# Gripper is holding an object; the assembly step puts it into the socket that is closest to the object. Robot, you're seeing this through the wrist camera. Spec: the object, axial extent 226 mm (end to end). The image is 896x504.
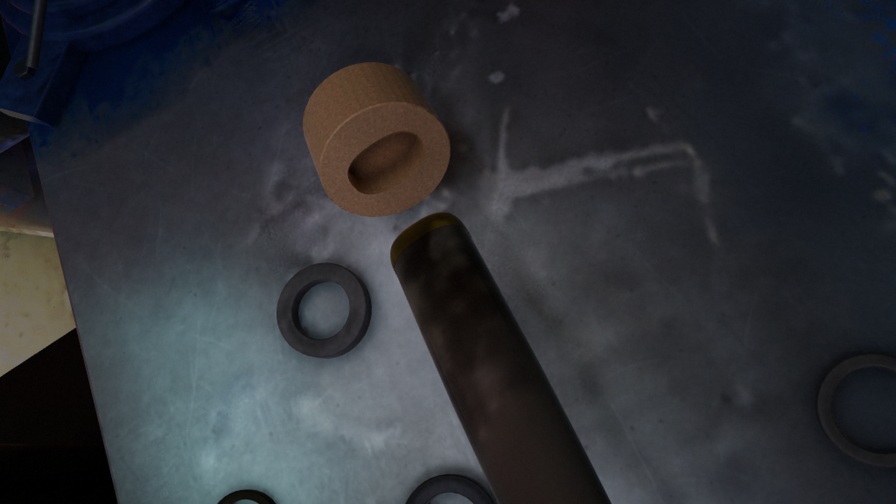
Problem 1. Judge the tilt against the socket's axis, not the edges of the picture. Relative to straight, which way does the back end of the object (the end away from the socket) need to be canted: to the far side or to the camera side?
Far side
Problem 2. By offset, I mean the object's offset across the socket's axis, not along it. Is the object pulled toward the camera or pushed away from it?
pushed
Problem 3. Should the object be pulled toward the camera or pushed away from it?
pulled
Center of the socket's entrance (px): (387, 163)
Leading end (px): (425, 238)
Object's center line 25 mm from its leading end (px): (445, 279)
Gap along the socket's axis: 31.0 mm
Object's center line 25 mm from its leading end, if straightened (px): (447, 283)
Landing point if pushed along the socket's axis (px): (400, 190)
